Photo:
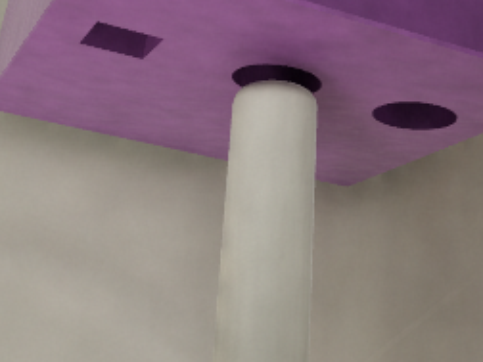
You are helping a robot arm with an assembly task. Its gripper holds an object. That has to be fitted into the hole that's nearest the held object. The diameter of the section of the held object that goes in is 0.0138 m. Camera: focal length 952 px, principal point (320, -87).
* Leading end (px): (275, 90)
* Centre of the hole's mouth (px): (276, 81)
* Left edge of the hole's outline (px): (231, 76)
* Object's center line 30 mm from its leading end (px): (265, 282)
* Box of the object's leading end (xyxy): [236, 75, 315, 103]
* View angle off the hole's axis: 70.0°
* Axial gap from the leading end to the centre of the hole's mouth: 4.3 mm
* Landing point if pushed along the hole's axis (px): (278, 65)

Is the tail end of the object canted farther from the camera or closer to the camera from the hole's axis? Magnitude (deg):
Closer, 0.7°

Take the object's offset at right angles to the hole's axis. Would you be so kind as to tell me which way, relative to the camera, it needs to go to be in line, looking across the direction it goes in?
Away from the camera

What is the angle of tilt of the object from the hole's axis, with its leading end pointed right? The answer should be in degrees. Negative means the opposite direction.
-3.0

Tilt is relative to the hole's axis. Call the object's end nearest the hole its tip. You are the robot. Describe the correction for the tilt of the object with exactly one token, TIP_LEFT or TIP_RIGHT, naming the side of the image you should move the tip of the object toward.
TIP_RIGHT
